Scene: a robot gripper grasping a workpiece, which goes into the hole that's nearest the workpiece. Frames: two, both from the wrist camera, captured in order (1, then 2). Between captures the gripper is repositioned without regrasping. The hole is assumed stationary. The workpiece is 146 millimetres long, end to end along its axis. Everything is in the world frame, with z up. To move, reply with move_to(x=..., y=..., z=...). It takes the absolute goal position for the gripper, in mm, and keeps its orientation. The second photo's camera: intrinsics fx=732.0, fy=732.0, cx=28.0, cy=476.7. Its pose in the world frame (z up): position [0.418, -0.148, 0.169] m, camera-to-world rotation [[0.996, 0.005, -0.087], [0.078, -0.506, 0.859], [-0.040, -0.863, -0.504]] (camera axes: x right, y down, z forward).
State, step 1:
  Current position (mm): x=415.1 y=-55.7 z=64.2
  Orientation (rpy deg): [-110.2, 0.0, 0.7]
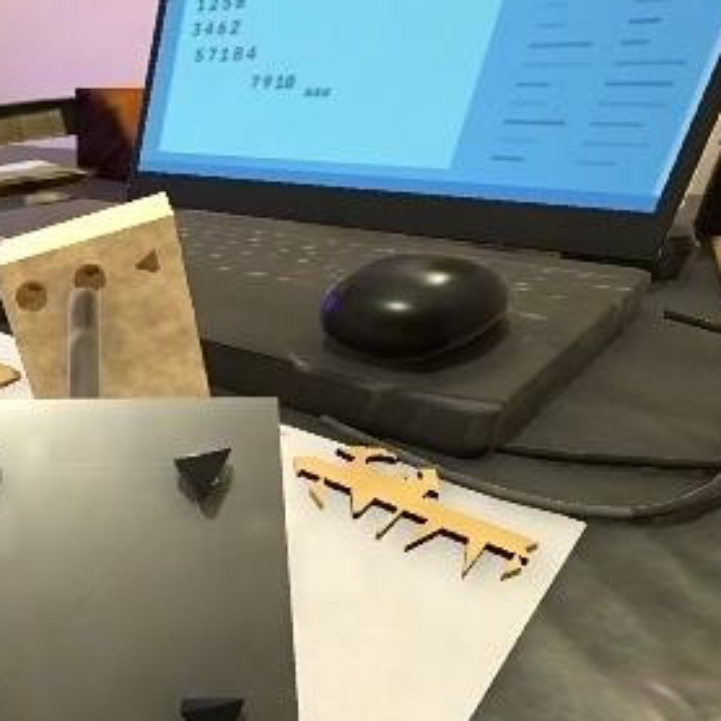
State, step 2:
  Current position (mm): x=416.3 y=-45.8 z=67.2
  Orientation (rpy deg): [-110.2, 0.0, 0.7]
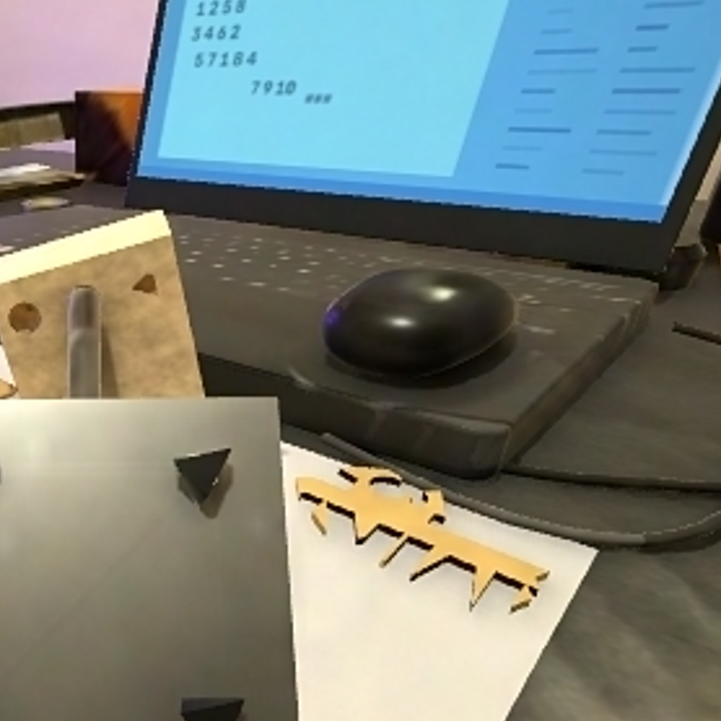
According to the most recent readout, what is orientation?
[-110.2, 0.0, 0.7]
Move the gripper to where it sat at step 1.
move_to(x=415.1, y=-55.7, z=64.2)
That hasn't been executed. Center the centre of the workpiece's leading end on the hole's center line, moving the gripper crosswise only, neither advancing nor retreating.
move_to(x=416.4, y=-45.8, z=65.3)
